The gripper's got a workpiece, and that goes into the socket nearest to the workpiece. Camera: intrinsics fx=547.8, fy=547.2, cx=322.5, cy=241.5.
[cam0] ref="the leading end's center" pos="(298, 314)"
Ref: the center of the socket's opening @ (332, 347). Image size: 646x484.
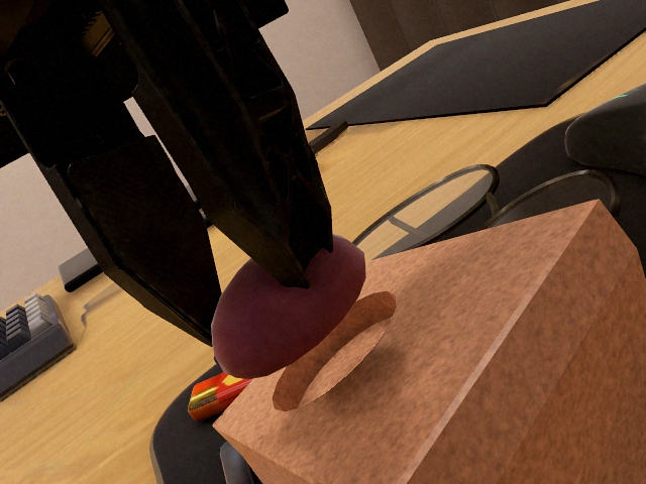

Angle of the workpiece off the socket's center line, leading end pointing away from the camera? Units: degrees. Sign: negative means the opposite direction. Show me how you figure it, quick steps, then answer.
Leading end at (298, 314)
10 mm back along its center line: (270, 282)
If it were straight, that would be at (268, 281)
The difference has a component of 1.0 px towards the camera
At about 0.72 px/mm, that's 1.0 / 0.72 = 1.4 mm
Its tail end leans asin(1.4 / 10) = 8° that way, so its leading end points away from the camera
Final answer: 8
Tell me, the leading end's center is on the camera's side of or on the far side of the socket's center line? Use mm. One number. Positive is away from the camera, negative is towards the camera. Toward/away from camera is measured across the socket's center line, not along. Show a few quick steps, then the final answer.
Leading end at (298, 314), socket at (332, 347)
Gap along the axis ≈ 20.0 mm
Pushed straight in, it lands at (356, 376)
Its miss has a component of 37.1 px towards the camera
Scale that way ≈ 1.39 px/mm
Offset = 37.1 / 1.39 = 26.7 mm
Final answer: -26.7
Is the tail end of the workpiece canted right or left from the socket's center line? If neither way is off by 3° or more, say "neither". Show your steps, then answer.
Leading end at (298, 314)
10 mm back along its center line: (270, 282)
If it were straight, that would be at (268, 281)
The difference has a component of 1.3 px right
At about 4.62 px/mm, that's 1.3 / 4.62 = 0.3 mm
Its tail end leans asin(0.3 / 10) = 2° that way, so its leading end points left
Final answer: neither
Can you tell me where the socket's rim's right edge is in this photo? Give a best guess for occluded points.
(390, 291)
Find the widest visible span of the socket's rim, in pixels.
164
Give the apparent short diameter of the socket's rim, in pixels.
52
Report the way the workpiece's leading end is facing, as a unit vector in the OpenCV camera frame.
[0.60, 0.74, 0.30]
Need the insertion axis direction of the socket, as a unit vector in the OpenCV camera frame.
[0.65, 0.74, 0.17]
